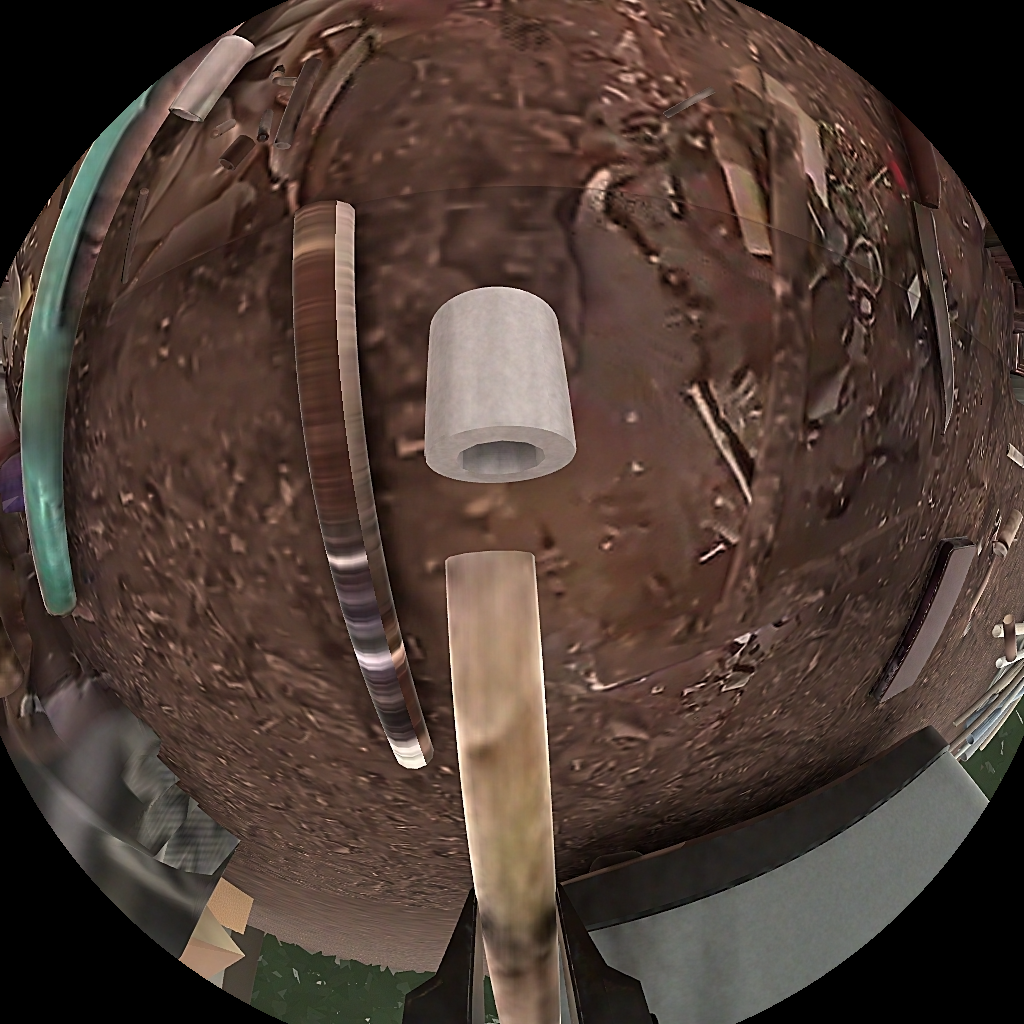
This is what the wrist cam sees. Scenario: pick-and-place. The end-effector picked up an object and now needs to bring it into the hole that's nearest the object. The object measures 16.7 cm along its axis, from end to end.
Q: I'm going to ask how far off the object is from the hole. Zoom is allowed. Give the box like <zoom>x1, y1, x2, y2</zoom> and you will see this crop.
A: <zoom>240, 290, 750, 800</zoom>
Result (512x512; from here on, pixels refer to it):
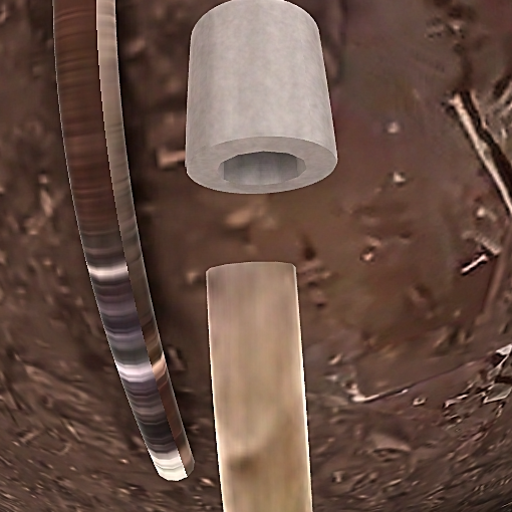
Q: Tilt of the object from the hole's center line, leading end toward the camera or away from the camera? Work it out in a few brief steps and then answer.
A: If it were straight, the object would be seen about 83° from end-on
It's seen about 81° from end-on
Its back end leans 83 - 81 = 2° toward the camera, so its leading end points away from the camera
=> away
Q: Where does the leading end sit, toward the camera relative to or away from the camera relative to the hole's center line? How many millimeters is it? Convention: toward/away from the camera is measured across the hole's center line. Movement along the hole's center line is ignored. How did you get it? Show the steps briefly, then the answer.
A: Leading end at (250, 269), hole at (261, 170)
Gap along the axis ≈ 21.3 mm
Pushed straight in, it lands at (246, 172)
Its miss has a component of 1.6 px away from the camera
Scale that way ≈ 1.69 px/mm
Offset = 1.6 / 1.69 = 0.9 mm
=> away, 0.9 mm
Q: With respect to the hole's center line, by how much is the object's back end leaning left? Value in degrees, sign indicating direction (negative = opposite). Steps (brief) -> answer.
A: Leading end at (250, 269)
30 mm back along its center line: (260, 415)
If it were straight, that would be at (259, 414)
The difference has a component of 1.1 px right
At about 4.97 px/mm, that's 1.1 / 4.97 = 0.2 mm
Its back end leans asin(0.2 / 30) = 0° that way
=> 0
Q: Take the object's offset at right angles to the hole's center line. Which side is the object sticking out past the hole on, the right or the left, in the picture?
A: left
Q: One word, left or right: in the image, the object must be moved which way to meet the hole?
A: right
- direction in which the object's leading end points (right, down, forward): [-0.07, -0.96, 0.27]
